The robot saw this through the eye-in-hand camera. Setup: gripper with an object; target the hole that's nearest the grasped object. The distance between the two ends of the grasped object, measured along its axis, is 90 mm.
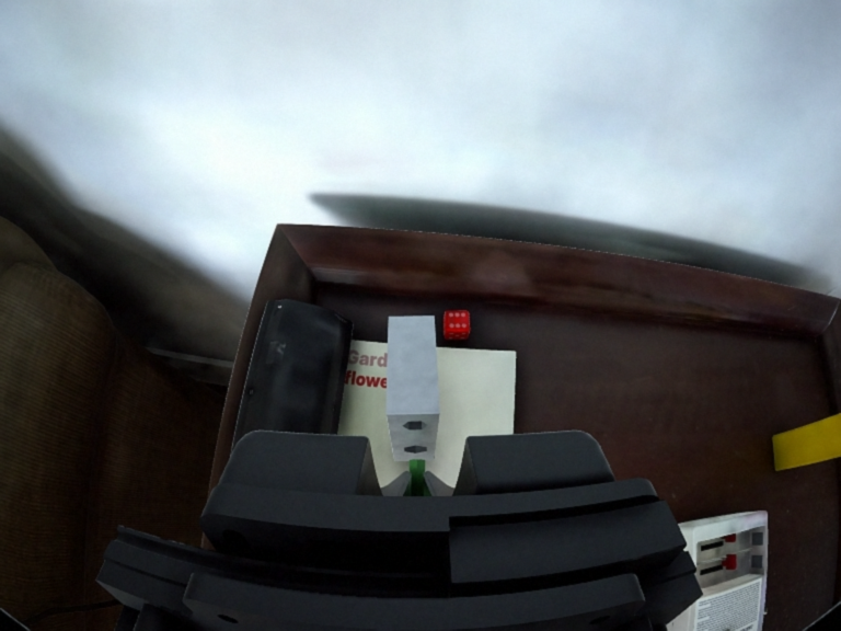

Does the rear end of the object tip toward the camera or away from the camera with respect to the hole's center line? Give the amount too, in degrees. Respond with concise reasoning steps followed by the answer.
If it were straight, the object would be seen about 73° from end-on
It's seen about 83° from end-on
Its rear end leans 83 - 73 = 10° away from the camera, so its leading end points toward the camera
Answer: Away, 10 deg

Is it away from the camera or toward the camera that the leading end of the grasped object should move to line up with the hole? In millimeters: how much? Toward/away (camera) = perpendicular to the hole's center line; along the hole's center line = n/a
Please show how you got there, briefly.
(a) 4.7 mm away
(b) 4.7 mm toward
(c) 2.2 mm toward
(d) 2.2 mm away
Leading end at (417, 460), hole at (415, 449)
Gap along the axis ≈ 6.6 mm
Pushed straight in, it lands at (416, 446)
Its miss has a component of 3.4 px toward the camera
Scale that way ≈ 0.73 px/mm
Offset = 3.4 / 0.73 = 4.7 mm
Answer: a

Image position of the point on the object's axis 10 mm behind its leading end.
(417, 482)

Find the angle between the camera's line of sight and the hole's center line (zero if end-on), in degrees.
71 deg

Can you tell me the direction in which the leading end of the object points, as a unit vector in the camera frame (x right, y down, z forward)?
[0.00, -0.88, 0.47]

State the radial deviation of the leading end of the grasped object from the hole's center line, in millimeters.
4.6 mm
